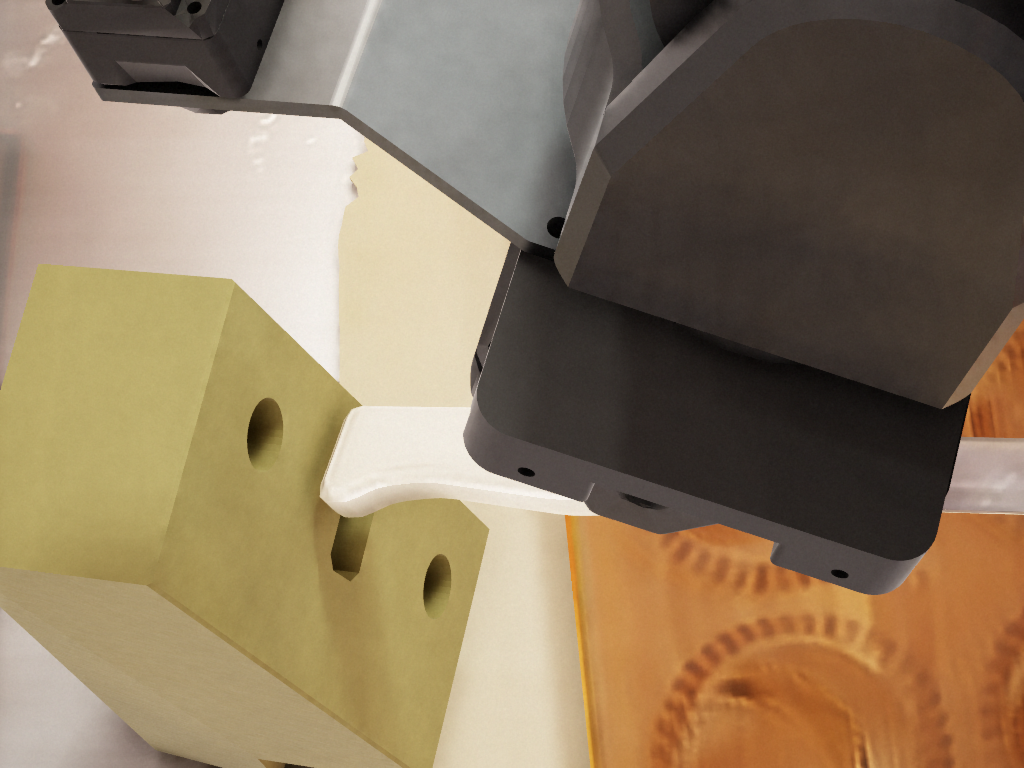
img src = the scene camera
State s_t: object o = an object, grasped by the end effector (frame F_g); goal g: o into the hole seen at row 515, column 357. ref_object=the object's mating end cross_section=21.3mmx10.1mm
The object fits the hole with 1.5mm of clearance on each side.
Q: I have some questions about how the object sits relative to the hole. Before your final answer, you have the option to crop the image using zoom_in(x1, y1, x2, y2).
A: zoom_in(140, 220, 600, 680)
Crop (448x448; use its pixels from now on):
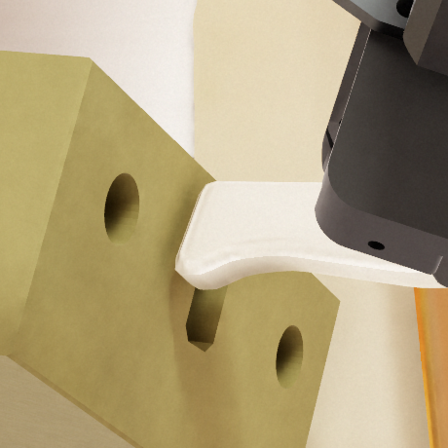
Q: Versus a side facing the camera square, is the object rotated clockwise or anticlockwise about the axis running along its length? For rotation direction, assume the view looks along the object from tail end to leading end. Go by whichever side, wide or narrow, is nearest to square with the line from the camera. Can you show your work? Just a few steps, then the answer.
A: Across its leading end, its midline runs from (178, 278) to (210, 190)
Square to the camera, that would run from (192, 286) to (197, 181)
So it's rolled about 30° clockwise
So: Clockwise
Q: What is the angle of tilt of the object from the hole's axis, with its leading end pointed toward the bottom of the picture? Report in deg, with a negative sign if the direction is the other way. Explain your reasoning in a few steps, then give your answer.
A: Leading end at (194, 234)
20 mm back along its center line: (286, 237)
If it were straight, that would be at (291, 244)
The difference has a component of 5.7 px toward the top of the picture
At about 5.43 px/mm, that's 5.7 / 5.43 = 1.0 mm
Its tail end leans asin(1.0 / 20) = 3° that way, so its leading end points toward the bottom of the picture
So: 3
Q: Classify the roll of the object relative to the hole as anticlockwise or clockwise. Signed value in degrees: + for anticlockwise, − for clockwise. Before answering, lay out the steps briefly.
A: Across its leading end, its midline runs from (178, 278) to (210, 190)
Matched to the hole, that would run from (182, 283) to (206, 185)
So it's rolled about 10° clockwise
So: -10
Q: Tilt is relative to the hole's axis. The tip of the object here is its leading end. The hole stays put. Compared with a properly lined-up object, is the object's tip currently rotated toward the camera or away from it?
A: The tip is rotated 6° away from the camera.
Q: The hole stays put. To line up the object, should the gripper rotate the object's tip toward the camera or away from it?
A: Rotate the tip 6° toward the camera.
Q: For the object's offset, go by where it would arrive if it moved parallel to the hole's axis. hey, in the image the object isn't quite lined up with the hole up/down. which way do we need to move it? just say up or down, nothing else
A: down
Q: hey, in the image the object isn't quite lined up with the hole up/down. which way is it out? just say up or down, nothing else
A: up
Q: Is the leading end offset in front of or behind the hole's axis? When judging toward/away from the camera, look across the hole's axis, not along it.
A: In front
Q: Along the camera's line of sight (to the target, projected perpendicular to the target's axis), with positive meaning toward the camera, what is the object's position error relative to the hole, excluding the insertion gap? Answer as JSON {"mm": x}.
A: {"mm": 13.2}
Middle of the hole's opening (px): (211, 288)
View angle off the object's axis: 57 degrees
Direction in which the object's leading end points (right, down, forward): [-0.87, -0.02, 0.49]
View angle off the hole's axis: 64 degrees
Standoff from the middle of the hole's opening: 1.8 mm
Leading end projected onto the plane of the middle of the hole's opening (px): (186, 233)
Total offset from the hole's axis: 16.5 mm
